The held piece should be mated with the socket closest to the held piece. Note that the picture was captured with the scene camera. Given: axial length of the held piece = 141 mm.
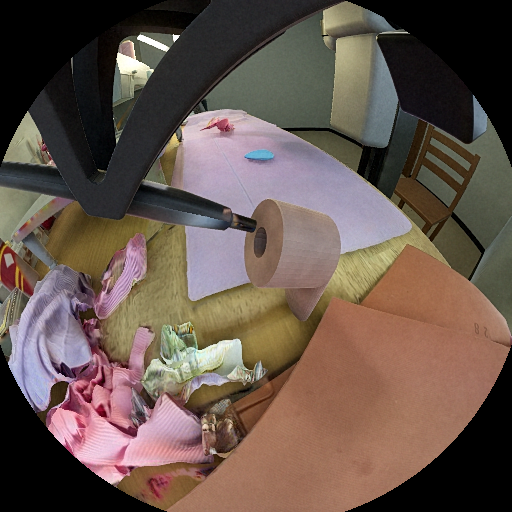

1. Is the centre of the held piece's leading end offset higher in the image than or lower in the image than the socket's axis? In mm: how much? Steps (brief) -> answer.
Leading end at [253, 226], socket at [259, 242]
Gap along the axis ≈ 4.9 mm
Pushed straight in, it lands at [264, 228]
Its miss has a component of 14.9 px up in the image
Scale that way ≈ 2.42 px/mm
Offset = 14.9 / 2.42 = 6.2 mm
Answer: Higher, 6.2 mm
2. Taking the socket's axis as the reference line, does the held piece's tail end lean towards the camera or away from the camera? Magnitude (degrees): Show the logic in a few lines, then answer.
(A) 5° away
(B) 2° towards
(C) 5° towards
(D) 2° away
Leading end at [253, 226]
50 mm back along its center line: [124, 193]
If it were straight, that would be at [124, 210]
The difference has a component of 4.1 px towards the camera
At about 0.87 px/mm, that's 4.1 / 0.87 = 4.7 mm
Its tail end leans asin(4.7 / 50) = 5° that way, so its leading end points away from the camera
Answer: C
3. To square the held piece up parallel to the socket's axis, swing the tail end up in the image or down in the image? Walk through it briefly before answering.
Leading end at [253, 226]
50 mm back along its center line: [124, 193]
If it were straight, that would be at [124, 210]
The difference has a component of 15.9 px up in the image
At about 2.9 px/mm, that's 15.9 / 2.9 = 5.5 mm
Its tail end leans asin(5.5 / 50) = 6° that way, so its leading end points down in the image
Answer: Down
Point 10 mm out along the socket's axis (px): [237, 239]
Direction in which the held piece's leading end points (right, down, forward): [0.85, 0.18, 0.49]
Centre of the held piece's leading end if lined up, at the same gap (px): [248, 241]
